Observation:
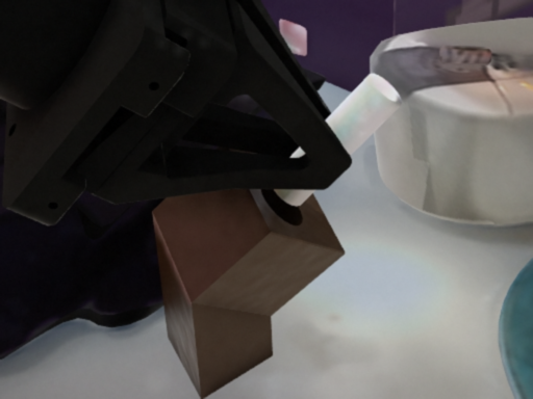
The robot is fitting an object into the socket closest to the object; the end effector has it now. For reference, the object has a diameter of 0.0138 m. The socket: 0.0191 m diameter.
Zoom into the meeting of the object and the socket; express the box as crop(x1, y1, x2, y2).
crop(240, 80, 410, 250)
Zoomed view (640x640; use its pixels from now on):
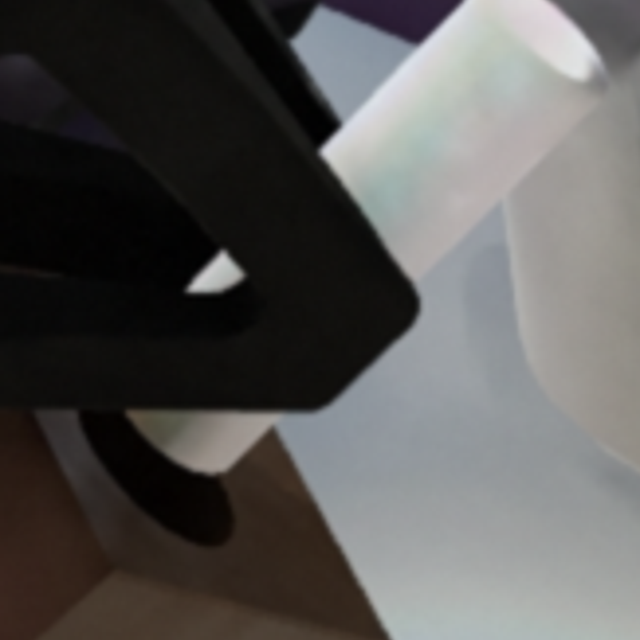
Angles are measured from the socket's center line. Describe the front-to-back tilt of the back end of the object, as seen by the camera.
Leaning toward the camera
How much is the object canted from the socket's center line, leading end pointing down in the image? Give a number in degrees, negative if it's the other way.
3
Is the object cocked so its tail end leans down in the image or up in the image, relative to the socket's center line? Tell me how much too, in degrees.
3° up
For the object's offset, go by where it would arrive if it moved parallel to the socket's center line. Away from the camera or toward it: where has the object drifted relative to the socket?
Away from it
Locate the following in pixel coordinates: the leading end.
(171, 416)
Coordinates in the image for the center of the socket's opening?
(155, 461)
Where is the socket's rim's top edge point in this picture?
(82, 381)
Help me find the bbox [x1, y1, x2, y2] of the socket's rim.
[76, 378, 233, 546]
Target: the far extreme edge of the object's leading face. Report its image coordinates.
(197, 392)
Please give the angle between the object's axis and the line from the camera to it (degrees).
63
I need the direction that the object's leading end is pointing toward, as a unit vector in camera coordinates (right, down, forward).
[-0.61, 0.63, 0.47]
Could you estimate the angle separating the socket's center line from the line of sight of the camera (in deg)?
67
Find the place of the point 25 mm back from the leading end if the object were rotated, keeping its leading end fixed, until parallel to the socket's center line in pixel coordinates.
(369, 237)
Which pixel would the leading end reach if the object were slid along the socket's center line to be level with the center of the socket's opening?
(150, 435)
